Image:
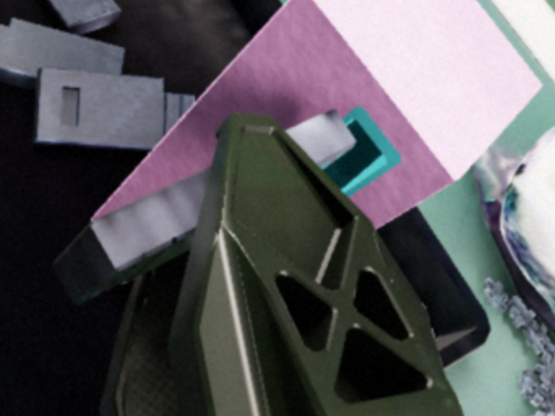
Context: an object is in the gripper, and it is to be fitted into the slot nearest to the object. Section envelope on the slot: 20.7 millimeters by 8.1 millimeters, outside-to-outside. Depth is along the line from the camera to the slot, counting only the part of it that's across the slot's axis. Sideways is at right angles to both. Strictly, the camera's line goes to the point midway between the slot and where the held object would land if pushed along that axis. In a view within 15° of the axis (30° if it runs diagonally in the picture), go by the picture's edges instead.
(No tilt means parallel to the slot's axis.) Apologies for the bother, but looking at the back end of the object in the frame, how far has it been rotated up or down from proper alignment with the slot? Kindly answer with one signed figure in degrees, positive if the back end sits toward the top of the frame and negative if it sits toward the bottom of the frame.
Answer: +7°
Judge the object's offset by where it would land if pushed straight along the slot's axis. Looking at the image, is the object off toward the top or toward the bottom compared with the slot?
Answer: It's off toward the top of the image.
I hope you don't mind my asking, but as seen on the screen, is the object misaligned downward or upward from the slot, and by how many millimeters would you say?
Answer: Upward, 4 mm
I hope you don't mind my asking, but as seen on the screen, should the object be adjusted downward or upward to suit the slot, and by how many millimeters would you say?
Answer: Downward, 4 mm
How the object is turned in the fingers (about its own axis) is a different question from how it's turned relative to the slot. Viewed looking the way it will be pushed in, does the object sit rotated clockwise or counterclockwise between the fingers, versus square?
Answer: clockwise
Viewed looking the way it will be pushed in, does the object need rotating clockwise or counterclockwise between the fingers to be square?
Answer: counterclockwise
